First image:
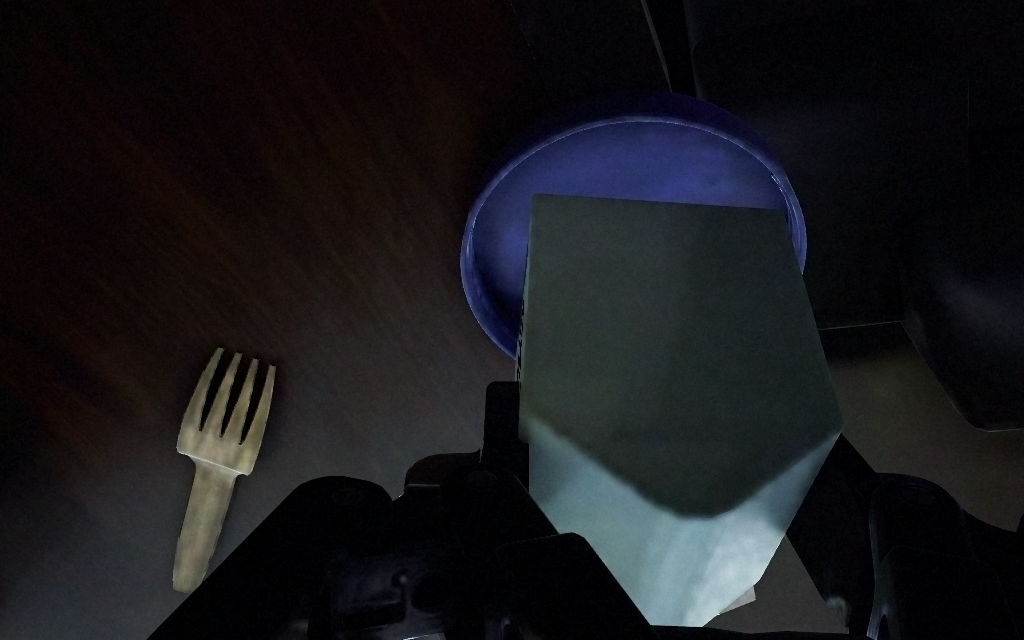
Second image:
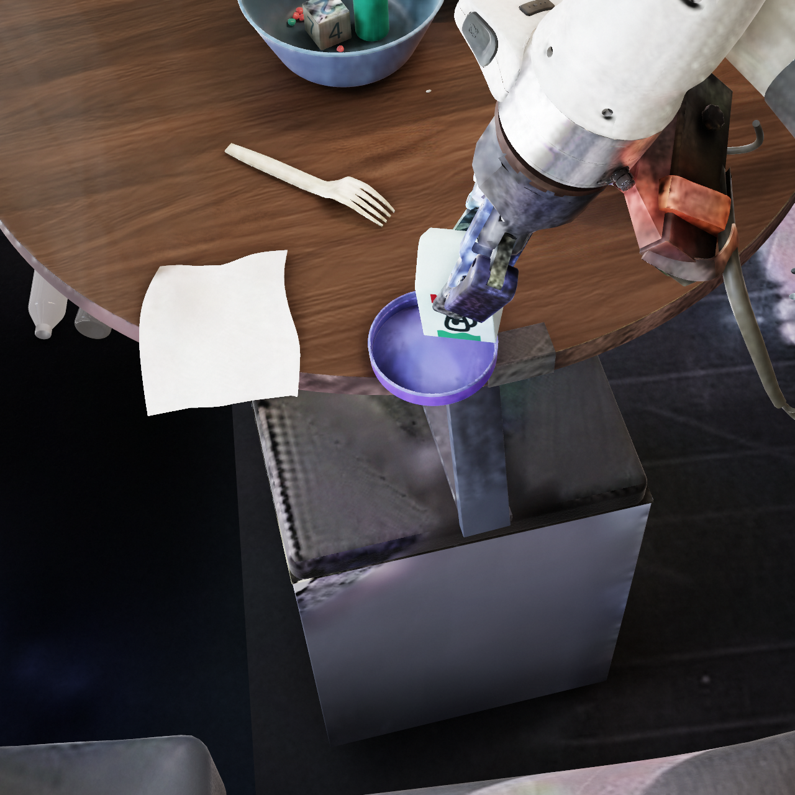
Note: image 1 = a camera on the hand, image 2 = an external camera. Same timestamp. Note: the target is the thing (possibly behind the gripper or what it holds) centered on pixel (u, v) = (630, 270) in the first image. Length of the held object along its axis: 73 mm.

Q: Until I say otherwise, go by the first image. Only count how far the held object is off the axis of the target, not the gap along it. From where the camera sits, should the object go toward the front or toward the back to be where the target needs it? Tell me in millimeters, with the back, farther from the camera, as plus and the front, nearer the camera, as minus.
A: +23.7 mm
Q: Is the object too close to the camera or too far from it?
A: Too close
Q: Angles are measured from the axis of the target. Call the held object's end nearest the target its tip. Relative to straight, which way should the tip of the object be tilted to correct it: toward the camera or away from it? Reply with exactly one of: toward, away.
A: away
